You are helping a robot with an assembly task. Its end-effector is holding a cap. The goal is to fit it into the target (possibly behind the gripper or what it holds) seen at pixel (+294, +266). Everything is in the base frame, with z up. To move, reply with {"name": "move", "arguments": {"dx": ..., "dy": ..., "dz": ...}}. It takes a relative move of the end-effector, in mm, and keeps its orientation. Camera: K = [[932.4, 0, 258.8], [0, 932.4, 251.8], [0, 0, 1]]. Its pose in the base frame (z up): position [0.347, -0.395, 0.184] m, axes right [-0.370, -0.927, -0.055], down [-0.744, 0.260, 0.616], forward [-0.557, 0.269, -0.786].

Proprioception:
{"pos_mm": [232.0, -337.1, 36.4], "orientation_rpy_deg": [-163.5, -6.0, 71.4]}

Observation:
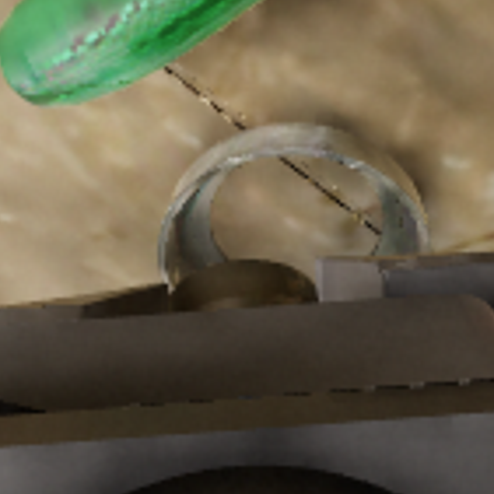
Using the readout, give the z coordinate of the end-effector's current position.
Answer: 36.4 mm

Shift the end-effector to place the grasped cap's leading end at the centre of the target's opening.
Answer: {"name": "move", "arguments": {"dx": -8.1, "dy": -7.9, "dz": -17.6}}

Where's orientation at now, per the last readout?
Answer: [-163.5, -6.0, 71.4]
